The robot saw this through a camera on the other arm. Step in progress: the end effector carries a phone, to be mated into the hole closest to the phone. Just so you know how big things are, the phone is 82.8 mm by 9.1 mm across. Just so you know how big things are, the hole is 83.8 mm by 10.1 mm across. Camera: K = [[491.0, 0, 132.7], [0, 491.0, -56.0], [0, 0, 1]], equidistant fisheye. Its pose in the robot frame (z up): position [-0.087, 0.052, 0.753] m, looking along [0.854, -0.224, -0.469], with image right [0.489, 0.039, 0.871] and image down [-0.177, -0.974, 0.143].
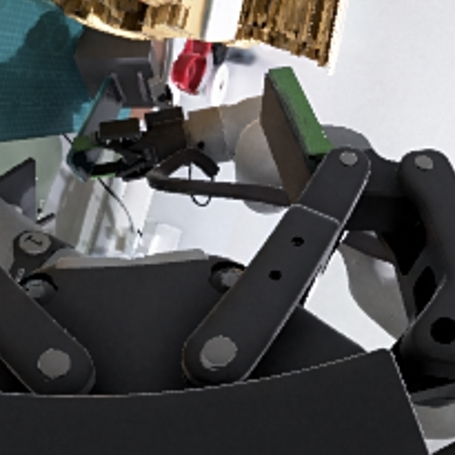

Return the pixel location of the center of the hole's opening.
(118, 87)
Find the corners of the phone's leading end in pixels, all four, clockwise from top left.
(108, 75), (113, 76), (123, 99), (119, 98)
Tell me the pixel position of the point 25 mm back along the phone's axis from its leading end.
(110, 99)
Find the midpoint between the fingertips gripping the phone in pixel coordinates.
(75, 159)
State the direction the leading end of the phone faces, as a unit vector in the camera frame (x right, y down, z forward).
[0.36, -0.63, 0.69]
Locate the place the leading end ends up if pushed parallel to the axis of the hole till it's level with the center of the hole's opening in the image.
(116, 86)
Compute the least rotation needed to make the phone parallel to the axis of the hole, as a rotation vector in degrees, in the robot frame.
[-7, 12, -1]
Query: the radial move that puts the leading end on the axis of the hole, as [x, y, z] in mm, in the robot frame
[1.9, -1.7, 2.6]
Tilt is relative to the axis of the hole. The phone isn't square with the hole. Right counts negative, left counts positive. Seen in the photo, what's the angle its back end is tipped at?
13°
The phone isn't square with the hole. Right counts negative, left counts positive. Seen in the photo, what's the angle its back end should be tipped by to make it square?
-13°
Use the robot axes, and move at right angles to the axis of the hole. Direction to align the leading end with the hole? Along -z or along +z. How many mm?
Can't tell exactly from this view: probably between 6 mm -z and 11 mm +z. A closer look or another angle would help.
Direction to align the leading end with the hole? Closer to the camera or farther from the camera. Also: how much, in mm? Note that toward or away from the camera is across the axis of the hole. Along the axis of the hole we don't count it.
Can't tell exactly from this view: probably between 13 mm closer and 15 mm farther. A closer look or another angle would help.
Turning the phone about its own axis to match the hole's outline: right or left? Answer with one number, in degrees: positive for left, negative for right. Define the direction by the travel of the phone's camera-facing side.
-2
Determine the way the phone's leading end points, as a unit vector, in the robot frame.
[0.88, 0.47, -0.10]
